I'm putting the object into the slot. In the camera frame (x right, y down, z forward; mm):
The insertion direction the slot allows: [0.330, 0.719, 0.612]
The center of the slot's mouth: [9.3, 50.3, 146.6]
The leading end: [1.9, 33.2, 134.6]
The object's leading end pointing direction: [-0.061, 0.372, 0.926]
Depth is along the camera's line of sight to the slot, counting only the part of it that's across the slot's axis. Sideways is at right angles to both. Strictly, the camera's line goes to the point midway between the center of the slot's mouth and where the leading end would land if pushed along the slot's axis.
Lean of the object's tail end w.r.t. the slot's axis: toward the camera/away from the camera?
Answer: Toward

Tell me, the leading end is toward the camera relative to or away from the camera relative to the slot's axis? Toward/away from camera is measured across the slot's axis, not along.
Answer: Away

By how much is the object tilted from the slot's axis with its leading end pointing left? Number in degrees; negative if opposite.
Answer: 8
